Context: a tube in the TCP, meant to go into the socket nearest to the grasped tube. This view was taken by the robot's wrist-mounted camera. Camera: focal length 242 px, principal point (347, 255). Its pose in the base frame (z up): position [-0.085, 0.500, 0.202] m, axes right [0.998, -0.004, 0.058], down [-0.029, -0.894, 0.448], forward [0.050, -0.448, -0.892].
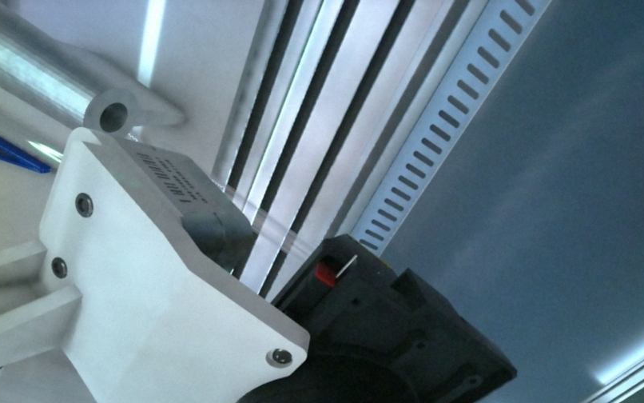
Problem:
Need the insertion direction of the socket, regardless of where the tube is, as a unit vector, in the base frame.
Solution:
[-0.80, 0.60, 0.00]
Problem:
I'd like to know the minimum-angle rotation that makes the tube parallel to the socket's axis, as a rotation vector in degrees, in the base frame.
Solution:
[1, 1, 3]
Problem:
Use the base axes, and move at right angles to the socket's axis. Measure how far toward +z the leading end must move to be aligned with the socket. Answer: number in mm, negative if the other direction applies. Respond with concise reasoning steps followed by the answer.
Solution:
Move toward the bottom of the picture ≈ -2.3 mm, along [-0.56, -0.74, 0.38]
Move away from the viewer ≈ -2.1 mm, along [-0.23, -0.31, -0.92]
z: -2.3 × 0.38 + -2.1 × -0.92 = 1.1 mm
So: +1.1
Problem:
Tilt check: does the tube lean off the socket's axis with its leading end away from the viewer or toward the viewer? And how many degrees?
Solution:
0 degrees
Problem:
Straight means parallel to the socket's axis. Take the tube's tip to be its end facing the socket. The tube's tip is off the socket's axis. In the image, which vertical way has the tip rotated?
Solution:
Up
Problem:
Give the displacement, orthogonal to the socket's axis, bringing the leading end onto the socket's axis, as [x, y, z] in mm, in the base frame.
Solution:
[1.7, 2.3, 1.0]
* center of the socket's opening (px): (114, 118)
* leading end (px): (157, 150)
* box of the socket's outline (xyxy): [99, 102, 127, 132]
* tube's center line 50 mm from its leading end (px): (244, 210)
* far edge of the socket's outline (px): (124, 124)
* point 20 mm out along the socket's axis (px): (157, 145)
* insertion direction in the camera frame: [-0.80, -0.52, -0.31]
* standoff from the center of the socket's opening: 20.4 mm
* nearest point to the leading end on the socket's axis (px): (158, 145)
